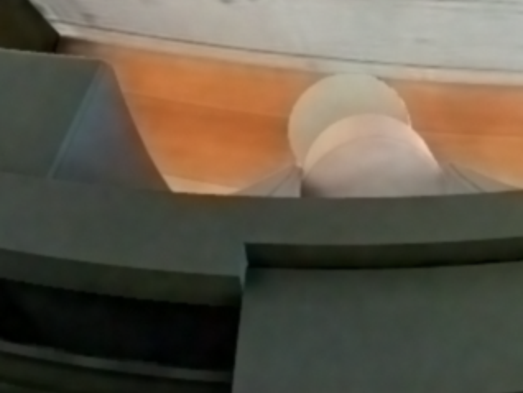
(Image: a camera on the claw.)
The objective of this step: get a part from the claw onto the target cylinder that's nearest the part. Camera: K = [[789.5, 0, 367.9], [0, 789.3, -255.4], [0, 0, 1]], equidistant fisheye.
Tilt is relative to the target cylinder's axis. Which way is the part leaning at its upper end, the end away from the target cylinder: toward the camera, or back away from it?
Toward the camera

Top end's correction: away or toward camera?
away

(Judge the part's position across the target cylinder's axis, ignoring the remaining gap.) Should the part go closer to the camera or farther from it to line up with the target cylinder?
Farther

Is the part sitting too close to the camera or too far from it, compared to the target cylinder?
Too close
